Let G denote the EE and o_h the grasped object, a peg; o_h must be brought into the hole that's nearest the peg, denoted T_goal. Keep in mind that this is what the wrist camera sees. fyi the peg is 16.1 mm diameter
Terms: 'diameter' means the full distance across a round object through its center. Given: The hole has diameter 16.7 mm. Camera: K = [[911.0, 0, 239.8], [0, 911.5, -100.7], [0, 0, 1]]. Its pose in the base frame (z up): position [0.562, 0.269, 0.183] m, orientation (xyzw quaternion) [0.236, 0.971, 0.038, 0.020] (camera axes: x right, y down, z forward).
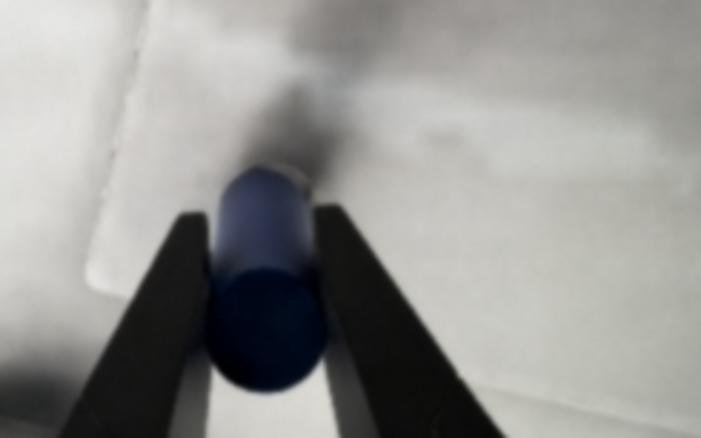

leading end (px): (262, 212)
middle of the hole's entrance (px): (273, 207)
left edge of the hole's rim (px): (227, 208)
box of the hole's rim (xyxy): [227, 163, 318, 251]
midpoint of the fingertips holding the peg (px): (252, 234)
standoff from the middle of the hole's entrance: 2 mm
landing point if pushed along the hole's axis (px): (262, 207)

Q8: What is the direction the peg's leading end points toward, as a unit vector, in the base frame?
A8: [0.06, 0.10, -0.99]

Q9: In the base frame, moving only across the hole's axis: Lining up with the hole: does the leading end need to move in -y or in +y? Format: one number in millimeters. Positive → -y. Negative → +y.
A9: -1

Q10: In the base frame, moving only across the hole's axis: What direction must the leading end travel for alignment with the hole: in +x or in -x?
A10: -x

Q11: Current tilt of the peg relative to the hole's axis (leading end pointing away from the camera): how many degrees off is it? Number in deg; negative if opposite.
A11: 7

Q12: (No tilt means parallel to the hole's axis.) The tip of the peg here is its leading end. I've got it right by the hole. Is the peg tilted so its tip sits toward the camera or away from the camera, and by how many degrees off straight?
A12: Tip away from the camera, 7°

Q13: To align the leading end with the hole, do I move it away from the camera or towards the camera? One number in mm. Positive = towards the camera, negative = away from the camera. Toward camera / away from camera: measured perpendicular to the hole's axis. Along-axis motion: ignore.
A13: 0

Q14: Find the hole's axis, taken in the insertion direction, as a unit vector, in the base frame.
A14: [0.00, 0.00, -1.00]

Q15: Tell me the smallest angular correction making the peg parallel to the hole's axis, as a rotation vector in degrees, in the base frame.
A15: [-6, 3, 0]
